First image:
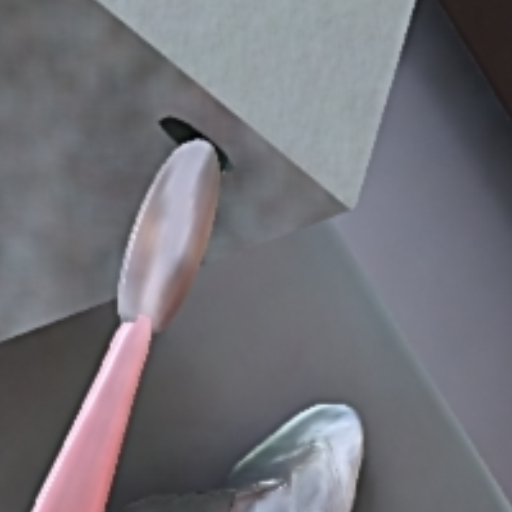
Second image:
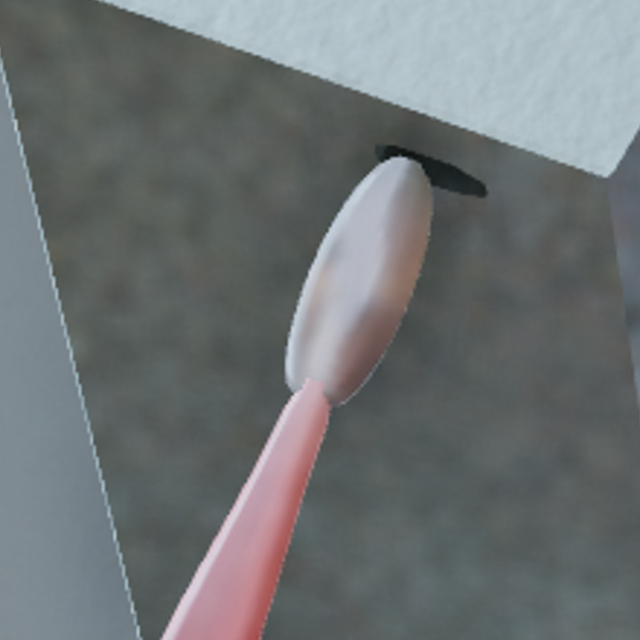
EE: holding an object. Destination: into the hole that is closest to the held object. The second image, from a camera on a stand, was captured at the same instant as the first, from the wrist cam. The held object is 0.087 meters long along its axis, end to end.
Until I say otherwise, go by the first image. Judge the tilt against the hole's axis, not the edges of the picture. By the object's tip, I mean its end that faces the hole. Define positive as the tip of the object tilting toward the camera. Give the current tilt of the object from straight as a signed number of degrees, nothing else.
10.5

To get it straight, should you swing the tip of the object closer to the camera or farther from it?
farther

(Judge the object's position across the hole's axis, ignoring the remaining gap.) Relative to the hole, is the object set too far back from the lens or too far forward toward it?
Too far forward toward the lens, 2.1 mm.

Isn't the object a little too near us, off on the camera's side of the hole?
Yes

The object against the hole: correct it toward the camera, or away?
away
